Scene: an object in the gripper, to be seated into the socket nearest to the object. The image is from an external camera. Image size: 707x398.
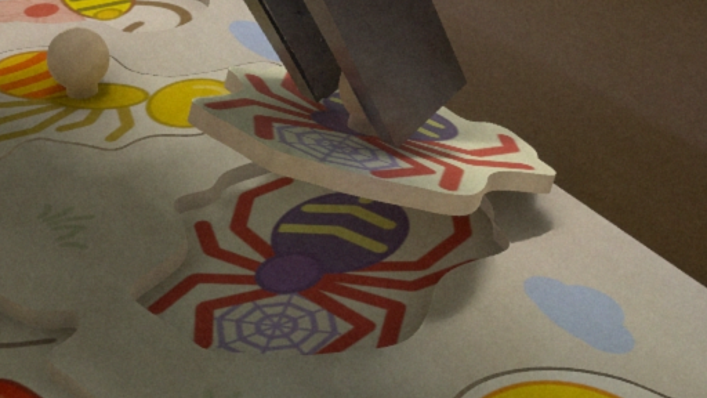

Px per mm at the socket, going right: 5.9
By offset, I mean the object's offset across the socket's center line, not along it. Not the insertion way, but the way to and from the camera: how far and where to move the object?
5.0 mm closer to the camera
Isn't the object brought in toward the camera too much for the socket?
No
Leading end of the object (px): (371, 145)
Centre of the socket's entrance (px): (322, 245)
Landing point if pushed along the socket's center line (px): (374, 228)
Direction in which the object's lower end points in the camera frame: [-0.25, 0.94, 0.25]
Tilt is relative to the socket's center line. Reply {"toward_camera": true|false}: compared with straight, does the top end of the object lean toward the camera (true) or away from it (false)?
{"toward_camera": false}
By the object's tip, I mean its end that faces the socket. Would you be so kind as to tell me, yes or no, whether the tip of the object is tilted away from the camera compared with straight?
No
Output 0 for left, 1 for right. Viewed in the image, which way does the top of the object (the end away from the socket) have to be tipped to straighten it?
0
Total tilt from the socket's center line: 21 degrees
